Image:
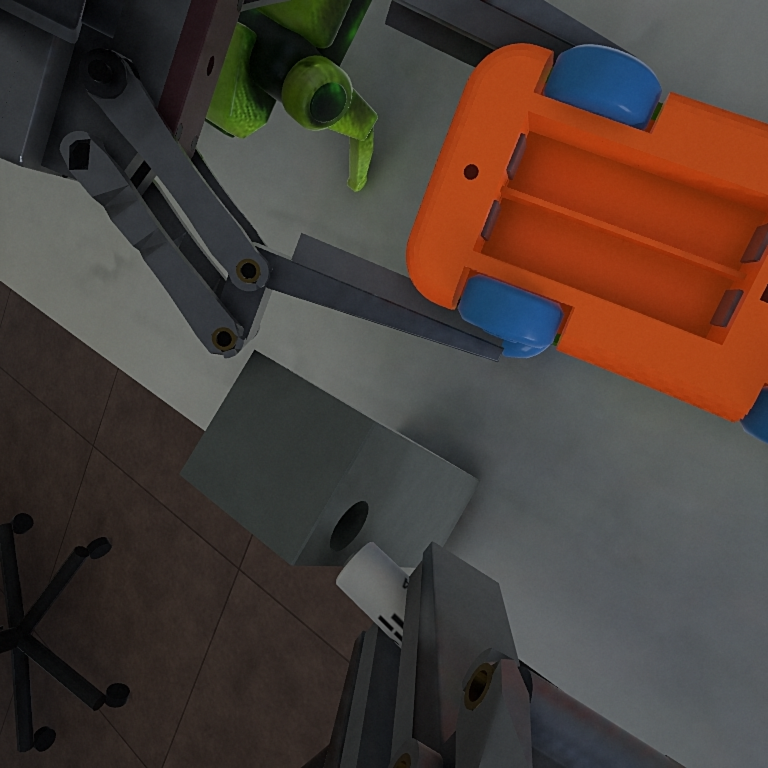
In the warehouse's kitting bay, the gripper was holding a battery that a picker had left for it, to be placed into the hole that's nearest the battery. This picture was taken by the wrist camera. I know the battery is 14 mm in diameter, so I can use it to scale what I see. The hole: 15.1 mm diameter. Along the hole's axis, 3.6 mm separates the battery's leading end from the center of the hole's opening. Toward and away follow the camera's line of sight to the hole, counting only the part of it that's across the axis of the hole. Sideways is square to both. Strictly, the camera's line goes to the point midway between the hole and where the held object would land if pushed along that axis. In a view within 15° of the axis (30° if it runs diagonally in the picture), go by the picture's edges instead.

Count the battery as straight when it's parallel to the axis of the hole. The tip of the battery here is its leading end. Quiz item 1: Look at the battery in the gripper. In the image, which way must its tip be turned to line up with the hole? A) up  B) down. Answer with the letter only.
B

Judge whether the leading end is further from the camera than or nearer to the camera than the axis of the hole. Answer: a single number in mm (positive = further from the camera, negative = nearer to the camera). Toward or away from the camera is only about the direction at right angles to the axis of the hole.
3.9

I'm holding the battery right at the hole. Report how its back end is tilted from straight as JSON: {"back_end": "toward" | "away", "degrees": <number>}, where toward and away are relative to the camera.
{"back_end": "away", "degrees": 14}

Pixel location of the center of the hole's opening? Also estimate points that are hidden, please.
[349, 526]

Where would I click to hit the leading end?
[350, 558]

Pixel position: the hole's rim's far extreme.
[358, 533]

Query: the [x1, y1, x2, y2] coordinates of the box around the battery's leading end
[331, 538, 367, 578]

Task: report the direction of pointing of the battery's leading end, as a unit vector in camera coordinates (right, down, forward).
[-0.74, -0.61, 0.28]

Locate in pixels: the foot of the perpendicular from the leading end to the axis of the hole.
[360, 533]

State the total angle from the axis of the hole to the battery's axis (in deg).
15
